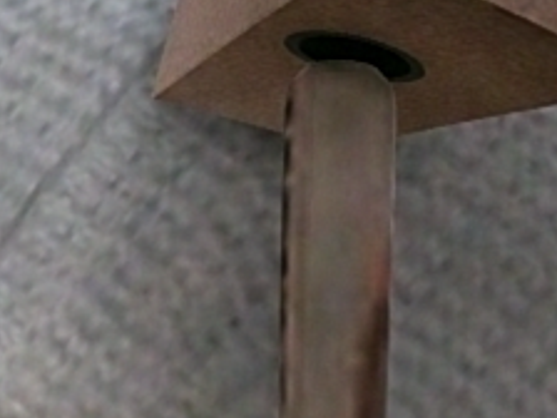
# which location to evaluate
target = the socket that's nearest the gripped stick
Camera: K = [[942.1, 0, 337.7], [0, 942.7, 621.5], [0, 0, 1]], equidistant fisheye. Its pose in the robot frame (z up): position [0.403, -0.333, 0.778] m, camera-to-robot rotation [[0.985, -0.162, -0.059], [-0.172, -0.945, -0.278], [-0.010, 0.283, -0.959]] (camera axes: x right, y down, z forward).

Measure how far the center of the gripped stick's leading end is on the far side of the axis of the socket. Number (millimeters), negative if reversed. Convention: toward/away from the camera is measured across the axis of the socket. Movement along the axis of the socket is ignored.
1.0

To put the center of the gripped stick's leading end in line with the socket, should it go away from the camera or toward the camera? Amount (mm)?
1.0 mm toward

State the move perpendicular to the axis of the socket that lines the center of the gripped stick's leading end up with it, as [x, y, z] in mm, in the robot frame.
[1.4, -0.6, 0.9]

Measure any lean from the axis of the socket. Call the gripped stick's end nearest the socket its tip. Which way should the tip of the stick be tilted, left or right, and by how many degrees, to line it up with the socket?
Right, 11.8 degrees

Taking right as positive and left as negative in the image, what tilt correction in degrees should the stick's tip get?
11.8°

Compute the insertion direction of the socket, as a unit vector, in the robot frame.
[0.39, 0.92, 0.00]

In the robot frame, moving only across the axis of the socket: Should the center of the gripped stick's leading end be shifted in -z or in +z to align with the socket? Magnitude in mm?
0.9 mm +z

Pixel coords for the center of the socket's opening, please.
(354, 57)

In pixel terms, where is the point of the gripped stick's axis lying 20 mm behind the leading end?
(337, 194)

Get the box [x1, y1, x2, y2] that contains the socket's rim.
[297, 36, 411, 77]

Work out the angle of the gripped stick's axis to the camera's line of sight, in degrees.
72.0

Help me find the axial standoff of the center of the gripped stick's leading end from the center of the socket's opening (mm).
2.4

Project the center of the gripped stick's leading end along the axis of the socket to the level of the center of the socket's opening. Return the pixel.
(344, 57)
